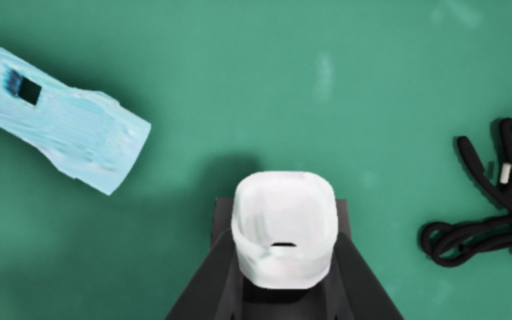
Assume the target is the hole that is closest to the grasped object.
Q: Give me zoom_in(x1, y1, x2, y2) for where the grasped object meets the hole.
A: zoom_in(180, 90, 410, 320)
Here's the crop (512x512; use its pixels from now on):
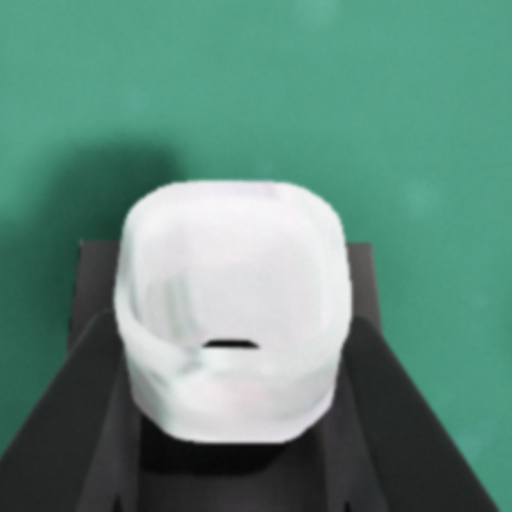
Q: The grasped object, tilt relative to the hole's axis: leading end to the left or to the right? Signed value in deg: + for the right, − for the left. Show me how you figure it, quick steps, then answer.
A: Leading end at x=231, y=368
10 mm back along its center line: x=231, y=307
If it were straight, that would be at x=231, y=323
The difference has a component of 0.6 px to the right
At about 11.03 px/mm, that's 0.6 / 11.03 = 0.1 mm
Its tail end leans asin(0.1 / 10) = 1° that way, so its leading end points to the left
Final answer: -1
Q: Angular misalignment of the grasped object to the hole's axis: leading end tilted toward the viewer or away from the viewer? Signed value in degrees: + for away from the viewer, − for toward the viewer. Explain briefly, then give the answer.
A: If it were straight, the grasped object would be seen about 23° from end-on
It's seen about 33° from end-on
Its tail end leans 33 - 23 = 10° away from the viewer, so its leading end points toward the viewer
Final answer: -10
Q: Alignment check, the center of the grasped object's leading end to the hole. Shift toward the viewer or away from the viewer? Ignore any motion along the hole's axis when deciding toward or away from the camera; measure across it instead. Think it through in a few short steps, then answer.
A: Leading end at x=231, y=368, hole at x=200, y=382
Gap along the axis ≈ 10.9 mm
Pushed straight in, it lands at x=230, y=407
Its miss has a component of 25.2 px toward the viewer
Scale that way ≈ 8.71 px/mm
Offset = 25.2 / 8.71 = 2.9 mm
Final answer: away
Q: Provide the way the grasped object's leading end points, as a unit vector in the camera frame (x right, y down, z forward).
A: [0.05, 0.73, 0.68]
